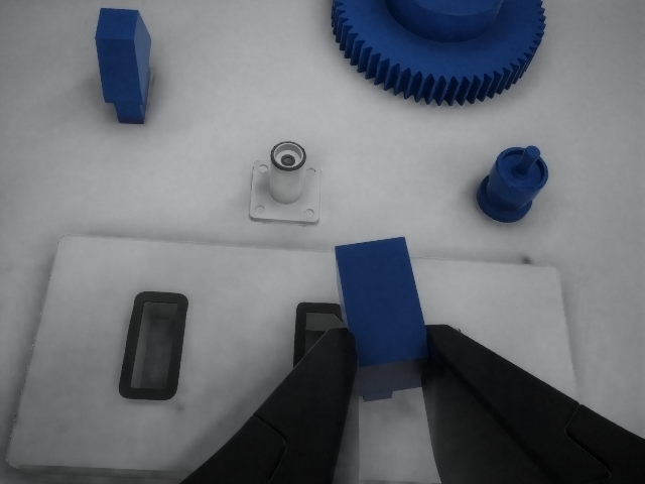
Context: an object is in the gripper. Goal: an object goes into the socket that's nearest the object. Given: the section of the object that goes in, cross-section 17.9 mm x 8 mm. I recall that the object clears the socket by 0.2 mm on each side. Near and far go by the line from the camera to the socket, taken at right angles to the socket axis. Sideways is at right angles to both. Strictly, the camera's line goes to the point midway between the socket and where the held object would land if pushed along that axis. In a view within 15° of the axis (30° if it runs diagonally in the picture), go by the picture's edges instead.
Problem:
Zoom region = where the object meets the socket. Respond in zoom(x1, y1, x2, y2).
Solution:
zoom(260, 250, 480, 470)
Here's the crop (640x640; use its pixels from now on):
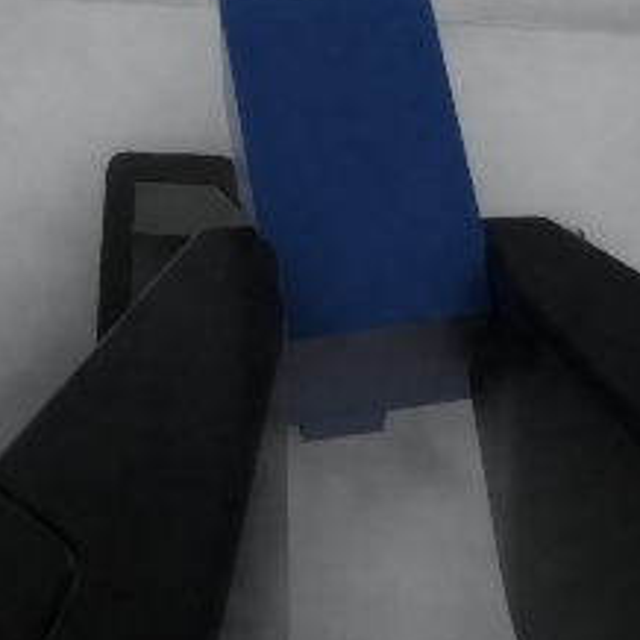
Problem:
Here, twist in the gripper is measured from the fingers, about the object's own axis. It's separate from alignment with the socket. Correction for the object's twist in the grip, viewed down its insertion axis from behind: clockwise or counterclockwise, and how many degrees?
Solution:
Clockwise 6°
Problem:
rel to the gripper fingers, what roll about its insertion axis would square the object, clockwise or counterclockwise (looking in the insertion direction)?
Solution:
clockwise
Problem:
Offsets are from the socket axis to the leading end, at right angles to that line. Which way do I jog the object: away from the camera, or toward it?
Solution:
away
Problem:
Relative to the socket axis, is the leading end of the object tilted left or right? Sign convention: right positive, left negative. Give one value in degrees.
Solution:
7
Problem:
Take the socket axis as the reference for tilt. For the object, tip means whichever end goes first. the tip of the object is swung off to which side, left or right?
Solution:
right
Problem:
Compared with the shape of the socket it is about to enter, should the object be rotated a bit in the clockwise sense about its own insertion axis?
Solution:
Yes
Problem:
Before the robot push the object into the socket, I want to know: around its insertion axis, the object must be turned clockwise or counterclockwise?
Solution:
Clockwise
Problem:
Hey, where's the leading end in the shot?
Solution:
(338, 303)
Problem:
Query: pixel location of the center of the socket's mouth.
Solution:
(196, 298)
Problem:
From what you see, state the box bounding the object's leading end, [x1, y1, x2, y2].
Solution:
[261, 180, 410, 442]
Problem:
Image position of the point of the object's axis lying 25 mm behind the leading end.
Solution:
(352, 158)
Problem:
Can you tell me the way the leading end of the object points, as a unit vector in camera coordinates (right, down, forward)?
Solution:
[0.04, 0.47, 0.88]
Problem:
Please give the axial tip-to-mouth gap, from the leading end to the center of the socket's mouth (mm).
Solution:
13 mm
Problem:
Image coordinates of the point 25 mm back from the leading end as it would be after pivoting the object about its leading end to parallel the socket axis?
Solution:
(409, 159)
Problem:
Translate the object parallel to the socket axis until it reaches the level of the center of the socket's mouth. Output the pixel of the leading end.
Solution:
(310, 361)
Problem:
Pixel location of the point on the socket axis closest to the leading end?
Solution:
(214, 235)
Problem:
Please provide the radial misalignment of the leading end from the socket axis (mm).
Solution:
10 mm
